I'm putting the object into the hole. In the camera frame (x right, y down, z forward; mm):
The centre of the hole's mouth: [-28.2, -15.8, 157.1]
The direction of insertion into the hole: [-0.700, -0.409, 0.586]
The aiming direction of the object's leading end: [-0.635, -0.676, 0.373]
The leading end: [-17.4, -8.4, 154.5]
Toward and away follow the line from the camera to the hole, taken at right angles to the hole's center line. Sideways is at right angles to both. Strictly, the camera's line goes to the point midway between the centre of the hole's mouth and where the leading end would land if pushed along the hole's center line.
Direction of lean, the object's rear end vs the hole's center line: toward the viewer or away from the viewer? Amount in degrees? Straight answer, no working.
away, 13°
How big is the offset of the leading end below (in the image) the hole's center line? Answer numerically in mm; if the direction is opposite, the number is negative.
0.9
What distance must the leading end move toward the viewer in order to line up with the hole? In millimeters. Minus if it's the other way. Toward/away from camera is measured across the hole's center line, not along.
5.5
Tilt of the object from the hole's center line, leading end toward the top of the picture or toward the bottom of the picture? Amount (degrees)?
up, 15°
